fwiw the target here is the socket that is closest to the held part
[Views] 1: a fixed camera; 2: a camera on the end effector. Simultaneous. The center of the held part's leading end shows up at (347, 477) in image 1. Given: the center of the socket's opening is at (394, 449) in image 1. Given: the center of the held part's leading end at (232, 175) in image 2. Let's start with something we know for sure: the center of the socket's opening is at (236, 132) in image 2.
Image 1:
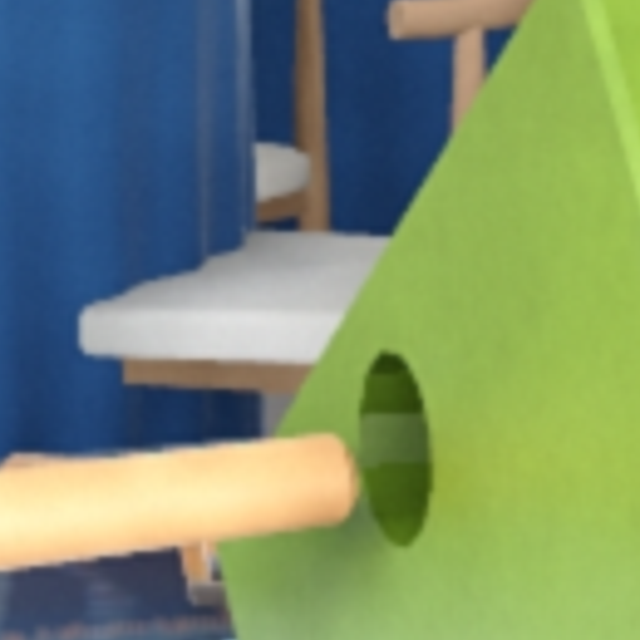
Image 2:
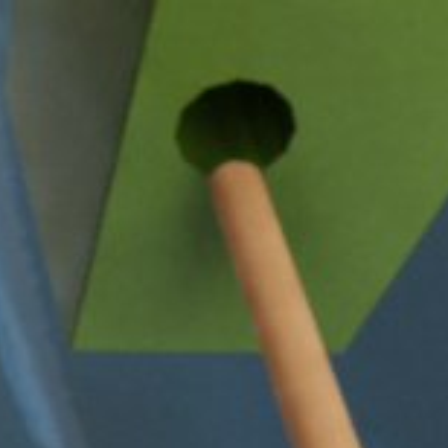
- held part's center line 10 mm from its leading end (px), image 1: (181, 497)
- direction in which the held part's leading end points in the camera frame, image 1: [0.95, -0.13, 0.29]
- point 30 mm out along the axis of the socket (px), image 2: (329, 415)
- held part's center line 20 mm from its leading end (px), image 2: (294, 357)
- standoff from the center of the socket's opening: 1.9 mm
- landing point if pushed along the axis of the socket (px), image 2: (227, 159)
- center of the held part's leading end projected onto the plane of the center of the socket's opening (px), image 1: (378, 474)
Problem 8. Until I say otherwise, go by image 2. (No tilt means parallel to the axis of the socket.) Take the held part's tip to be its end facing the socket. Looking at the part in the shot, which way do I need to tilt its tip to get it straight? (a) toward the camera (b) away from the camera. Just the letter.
b
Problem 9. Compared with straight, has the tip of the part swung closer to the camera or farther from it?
closer
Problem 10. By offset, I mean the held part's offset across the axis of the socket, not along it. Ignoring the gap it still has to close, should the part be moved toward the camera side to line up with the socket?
Yes
